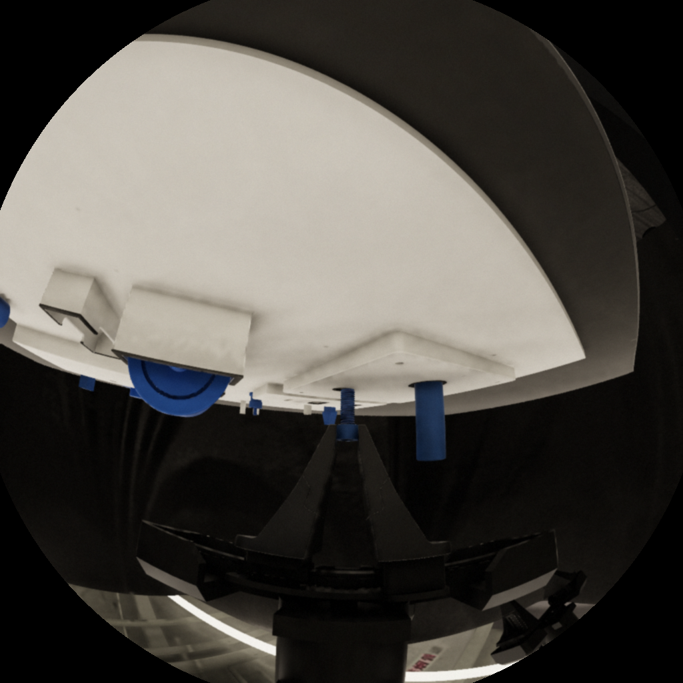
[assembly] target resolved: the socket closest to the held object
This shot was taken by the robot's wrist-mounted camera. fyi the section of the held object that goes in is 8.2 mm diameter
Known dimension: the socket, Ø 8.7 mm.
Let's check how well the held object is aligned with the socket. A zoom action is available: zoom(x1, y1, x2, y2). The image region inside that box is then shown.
zoom(300, 360, 400, 460)
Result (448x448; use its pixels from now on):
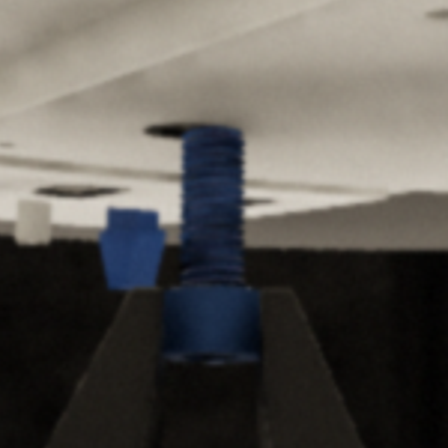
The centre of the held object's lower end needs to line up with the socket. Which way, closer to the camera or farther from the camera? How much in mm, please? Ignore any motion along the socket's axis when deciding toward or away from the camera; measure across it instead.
Can't tell exactly from this view: somewhere between 3.0 mm closer and 8.0 mm farther. A closer look or another angle would help.
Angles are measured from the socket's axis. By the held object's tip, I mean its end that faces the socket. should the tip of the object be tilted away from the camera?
no
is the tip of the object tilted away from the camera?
yes
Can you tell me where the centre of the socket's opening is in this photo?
(191, 132)
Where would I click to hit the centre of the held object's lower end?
(213, 135)
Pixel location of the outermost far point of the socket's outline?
(191, 137)
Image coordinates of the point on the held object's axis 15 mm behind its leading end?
(213, 250)
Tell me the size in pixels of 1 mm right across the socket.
7.6
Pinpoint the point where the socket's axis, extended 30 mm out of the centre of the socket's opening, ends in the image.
(188, 359)
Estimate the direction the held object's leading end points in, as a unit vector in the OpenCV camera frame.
[0.01, -0.88, 0.47]
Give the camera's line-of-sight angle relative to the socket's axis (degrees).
81
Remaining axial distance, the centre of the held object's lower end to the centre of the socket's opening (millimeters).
1.2 mm
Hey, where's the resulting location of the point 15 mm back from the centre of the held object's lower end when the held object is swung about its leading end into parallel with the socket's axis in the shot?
(212, 252)
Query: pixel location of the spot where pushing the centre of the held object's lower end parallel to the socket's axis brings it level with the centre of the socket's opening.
(213, 126)
